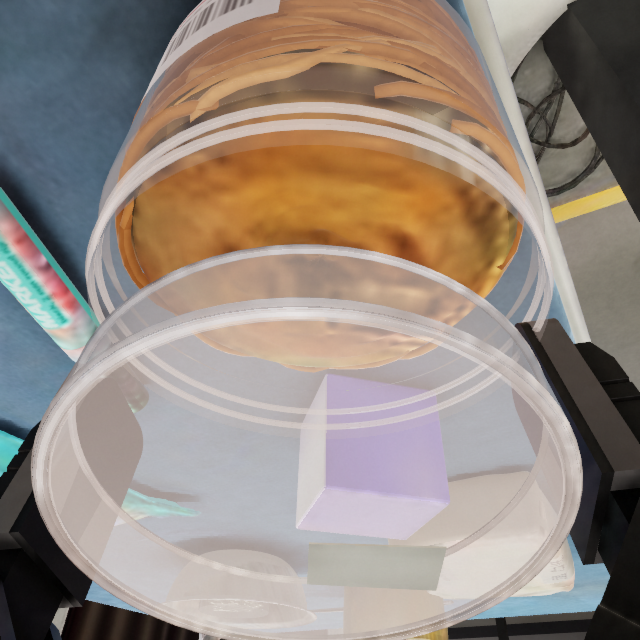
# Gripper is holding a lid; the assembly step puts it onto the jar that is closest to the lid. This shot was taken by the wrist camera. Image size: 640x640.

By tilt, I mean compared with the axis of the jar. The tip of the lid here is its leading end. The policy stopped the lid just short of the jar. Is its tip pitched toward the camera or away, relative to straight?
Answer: Its tip is pitched away from the camera.
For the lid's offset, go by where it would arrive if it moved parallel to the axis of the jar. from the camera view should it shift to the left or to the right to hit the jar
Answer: to the right
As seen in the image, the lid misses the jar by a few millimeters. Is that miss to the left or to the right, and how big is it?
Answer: To the left, 0.8 mm
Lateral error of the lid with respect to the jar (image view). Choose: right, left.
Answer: Left
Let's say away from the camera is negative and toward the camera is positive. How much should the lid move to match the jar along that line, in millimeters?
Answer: +13.3 mm
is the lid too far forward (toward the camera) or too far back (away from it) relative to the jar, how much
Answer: too far back, 13.3 mm
